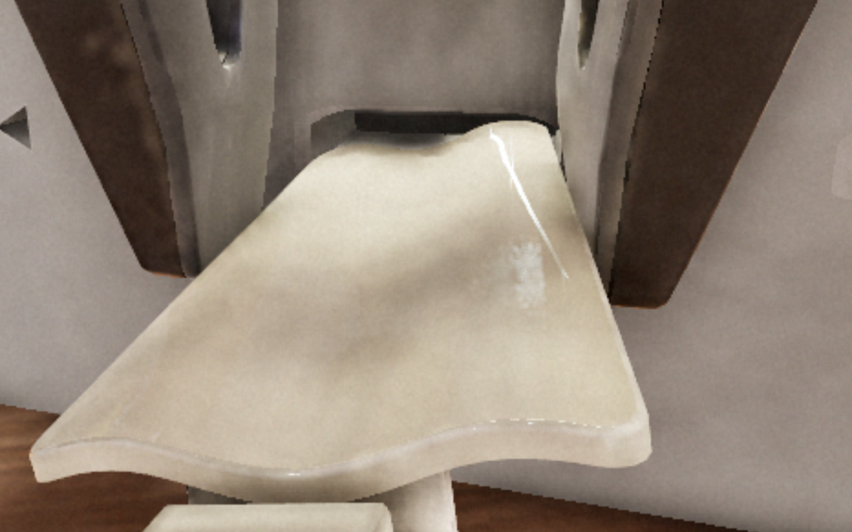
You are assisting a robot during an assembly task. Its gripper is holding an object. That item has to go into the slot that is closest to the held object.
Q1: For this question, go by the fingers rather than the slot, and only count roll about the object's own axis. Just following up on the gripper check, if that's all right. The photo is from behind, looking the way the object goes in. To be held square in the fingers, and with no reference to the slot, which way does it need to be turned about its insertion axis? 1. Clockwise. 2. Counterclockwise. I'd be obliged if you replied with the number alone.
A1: 1

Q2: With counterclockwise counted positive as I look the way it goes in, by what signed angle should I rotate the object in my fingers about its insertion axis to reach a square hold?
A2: -10°

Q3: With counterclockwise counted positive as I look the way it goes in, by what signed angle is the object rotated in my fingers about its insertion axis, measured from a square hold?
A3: 10°

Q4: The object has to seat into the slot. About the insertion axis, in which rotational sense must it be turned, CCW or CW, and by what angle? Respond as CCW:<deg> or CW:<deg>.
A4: CW:10

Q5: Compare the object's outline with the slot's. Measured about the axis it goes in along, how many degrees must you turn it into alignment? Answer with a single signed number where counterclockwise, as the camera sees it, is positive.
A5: -10 degrees

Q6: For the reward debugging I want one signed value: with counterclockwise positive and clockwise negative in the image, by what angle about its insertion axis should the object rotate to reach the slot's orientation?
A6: -10°

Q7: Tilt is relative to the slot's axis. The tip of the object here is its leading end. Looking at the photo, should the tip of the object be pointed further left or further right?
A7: It should be pointed further right.

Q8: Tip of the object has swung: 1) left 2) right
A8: 1
